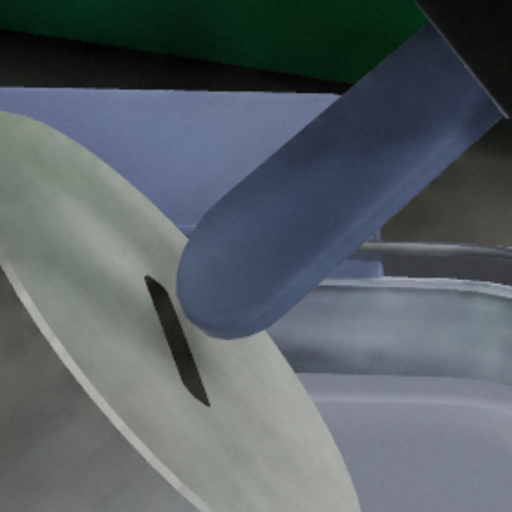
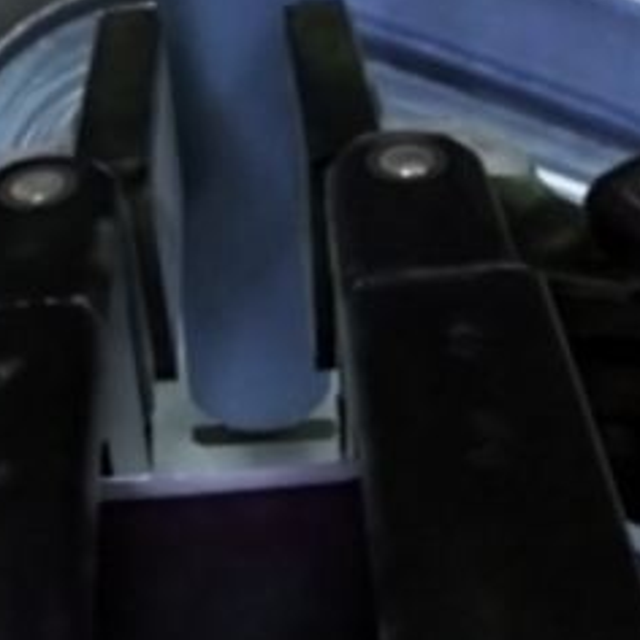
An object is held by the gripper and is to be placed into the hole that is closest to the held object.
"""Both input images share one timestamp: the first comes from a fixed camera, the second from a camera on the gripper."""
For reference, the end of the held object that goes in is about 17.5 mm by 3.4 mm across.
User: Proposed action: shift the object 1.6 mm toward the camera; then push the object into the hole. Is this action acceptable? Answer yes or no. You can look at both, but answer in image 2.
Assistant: No. That move goes the wrong way. Tilt the object's back end 3 degrees right, pivoting on its leading end. Shift the object 1.6 mm away from the camera. Then slide it straight in.
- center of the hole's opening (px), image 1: (176, 338)
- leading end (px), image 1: (186, 313)
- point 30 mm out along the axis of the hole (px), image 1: (417, 143)
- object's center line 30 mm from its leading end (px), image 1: (427, 109)
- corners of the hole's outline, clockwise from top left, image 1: (140, 268), (167, 289), (213, 411), (185, 390)
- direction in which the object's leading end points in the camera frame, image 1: [-0.76, 0.64, 0.08]
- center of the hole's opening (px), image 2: (264, 432)
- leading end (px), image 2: (264, 425)
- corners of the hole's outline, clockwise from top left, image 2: (191, 425), (334, 417), (338, 439), (192, 447)
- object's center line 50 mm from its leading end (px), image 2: (229, 65)
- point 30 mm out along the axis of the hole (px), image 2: (260, 238)
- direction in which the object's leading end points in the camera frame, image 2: [0.07, 0.78, 0.62]
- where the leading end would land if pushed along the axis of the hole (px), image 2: (264, 440)
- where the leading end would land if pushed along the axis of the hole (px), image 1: (165, 330)
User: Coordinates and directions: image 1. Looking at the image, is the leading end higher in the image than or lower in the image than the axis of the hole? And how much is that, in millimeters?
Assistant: higher, 1.3 mm
